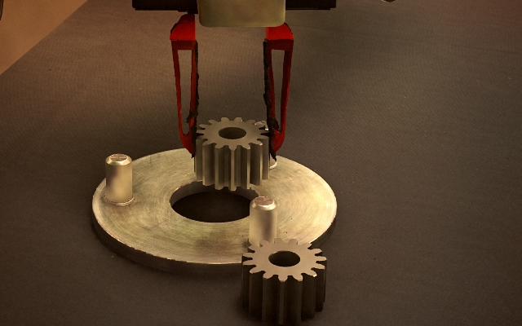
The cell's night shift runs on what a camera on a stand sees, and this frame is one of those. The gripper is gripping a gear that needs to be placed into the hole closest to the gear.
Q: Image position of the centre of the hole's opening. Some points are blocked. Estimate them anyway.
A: (214, 200)
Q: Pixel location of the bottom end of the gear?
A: (231, 173)
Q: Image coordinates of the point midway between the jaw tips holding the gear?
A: (232, 152)
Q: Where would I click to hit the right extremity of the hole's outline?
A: (260, 200)
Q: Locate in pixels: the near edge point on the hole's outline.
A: (214, 222)
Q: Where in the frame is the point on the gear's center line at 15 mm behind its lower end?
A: (232, 149)
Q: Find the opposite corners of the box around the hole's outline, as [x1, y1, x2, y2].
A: [169, 179, 259, 222]
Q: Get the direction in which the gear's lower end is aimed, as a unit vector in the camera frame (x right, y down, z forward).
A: [-0.01, 0.89, 0.45]
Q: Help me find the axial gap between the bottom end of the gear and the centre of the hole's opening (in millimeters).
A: 15.1
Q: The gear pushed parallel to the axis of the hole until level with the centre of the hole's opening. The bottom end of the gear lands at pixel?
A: (231, 197)
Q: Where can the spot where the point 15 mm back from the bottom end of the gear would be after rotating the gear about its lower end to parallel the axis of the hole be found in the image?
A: (232, 149)
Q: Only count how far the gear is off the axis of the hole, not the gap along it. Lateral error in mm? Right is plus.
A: 9.3 mm
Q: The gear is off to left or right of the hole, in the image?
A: Right
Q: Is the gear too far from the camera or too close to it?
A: Too far from the camera, by 3.8 mm.
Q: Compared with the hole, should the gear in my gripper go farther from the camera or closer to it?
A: It should go closer to the camera.
